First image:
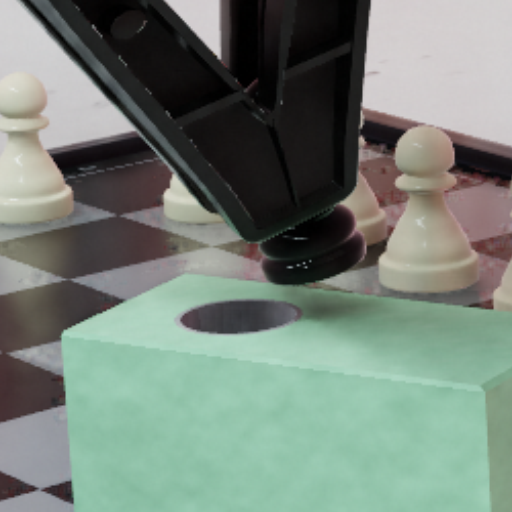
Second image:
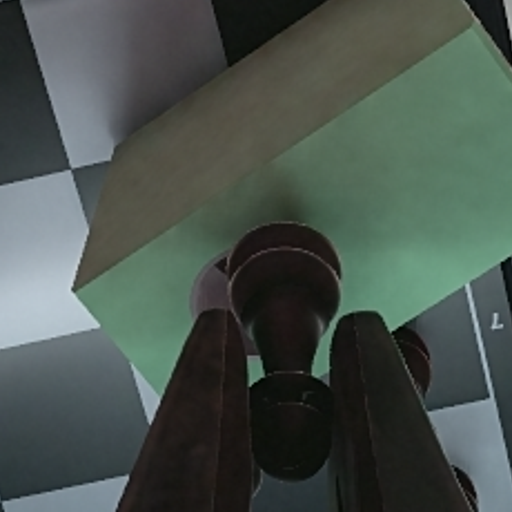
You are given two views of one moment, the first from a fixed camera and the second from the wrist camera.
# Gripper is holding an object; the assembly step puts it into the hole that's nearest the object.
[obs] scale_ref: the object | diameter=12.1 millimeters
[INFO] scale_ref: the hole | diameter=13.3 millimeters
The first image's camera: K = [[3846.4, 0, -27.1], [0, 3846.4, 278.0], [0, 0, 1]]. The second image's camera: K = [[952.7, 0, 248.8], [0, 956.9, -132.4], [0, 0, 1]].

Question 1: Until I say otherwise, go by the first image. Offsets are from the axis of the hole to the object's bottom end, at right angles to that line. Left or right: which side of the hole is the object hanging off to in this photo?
right
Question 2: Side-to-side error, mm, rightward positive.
9 mm
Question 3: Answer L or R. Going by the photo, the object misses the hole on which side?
R
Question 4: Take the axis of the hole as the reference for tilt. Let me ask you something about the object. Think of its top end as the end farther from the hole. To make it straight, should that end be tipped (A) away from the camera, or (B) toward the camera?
A
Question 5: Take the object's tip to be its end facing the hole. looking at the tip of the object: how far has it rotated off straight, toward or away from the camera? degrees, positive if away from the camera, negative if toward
+4°
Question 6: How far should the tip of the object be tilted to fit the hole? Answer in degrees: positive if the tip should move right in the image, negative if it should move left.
-12°
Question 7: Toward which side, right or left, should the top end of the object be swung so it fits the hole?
right
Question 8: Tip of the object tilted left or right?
Right
